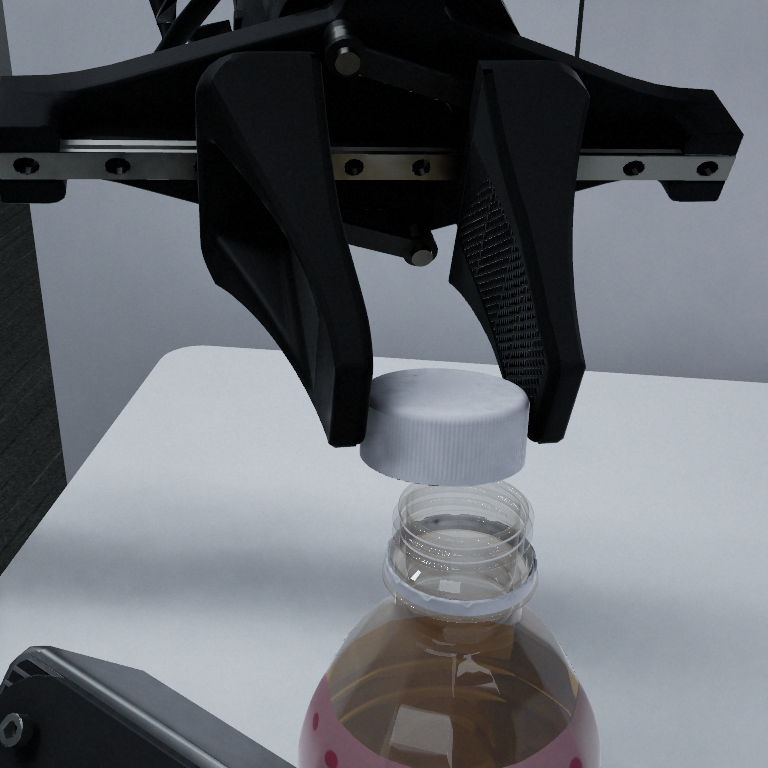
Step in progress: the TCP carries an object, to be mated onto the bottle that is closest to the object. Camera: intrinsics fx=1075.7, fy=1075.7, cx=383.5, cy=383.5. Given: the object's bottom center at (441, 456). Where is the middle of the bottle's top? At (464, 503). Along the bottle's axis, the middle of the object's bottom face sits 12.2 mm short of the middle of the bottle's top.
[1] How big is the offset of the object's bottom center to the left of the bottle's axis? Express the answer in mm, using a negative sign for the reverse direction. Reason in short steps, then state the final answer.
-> Bottom at (441, 456), bottle at (464, 503)
Gap along the axis ≈ 12.2 mm
Pushed straight on, it lands at (439, 512)
Its miss has a component of 24.9 px left
Scale that way ≈ 5.31 px/mm
Offset = 24.9 / 5.31 = 4.7 mm
Final answer: +4.7

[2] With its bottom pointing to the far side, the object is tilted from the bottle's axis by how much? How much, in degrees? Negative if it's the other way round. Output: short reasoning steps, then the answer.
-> If it were straight, the object would be seen about 60° from end-on
It's seen about 70° from end-on
Its tail end leans 70 - 60 = 10° to the far side, so its bottom points to the near side
Final answer: -10

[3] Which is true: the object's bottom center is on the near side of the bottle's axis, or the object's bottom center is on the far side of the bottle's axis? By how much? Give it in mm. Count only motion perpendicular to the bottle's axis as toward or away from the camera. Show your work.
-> Bottom at (441, 456), bottle at (464, 503)
Gap along the axis ≈ 12.2 mm
Pushed straight on, it lands at (439, 512)
Its miss has a component of 10.5 px to the near side
Scale that way ≈ 2.88 px/mm
Offset = 10.5 / 2.88 = 3.6 mm
Final answer: 3.6 mm to the near side
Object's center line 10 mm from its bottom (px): (444, 404)
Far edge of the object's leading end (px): (444, 429)
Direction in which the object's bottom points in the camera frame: [-0.04, 0.96, 0.29]
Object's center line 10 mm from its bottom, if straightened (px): (444, 407)
